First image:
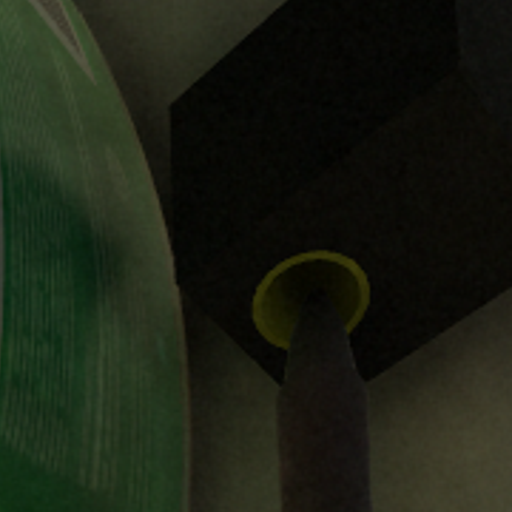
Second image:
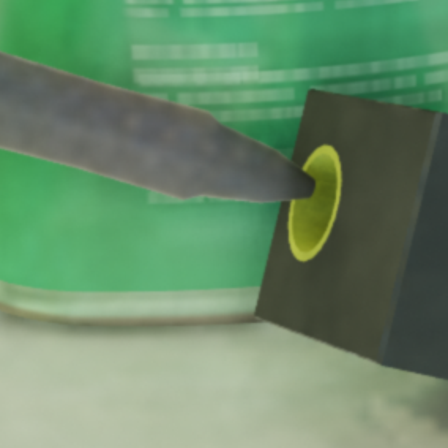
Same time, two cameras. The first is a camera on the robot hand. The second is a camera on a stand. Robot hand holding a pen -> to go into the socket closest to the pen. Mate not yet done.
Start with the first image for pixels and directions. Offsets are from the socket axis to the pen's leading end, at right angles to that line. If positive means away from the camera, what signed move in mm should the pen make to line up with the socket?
+2 mm

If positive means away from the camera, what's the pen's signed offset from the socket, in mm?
-2 mm

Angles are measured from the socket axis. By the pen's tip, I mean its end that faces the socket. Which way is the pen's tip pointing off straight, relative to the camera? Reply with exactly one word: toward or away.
away

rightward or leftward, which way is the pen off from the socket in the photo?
rightward

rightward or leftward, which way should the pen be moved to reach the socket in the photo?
leftward

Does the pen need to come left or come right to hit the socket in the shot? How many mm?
Left, 1 mm
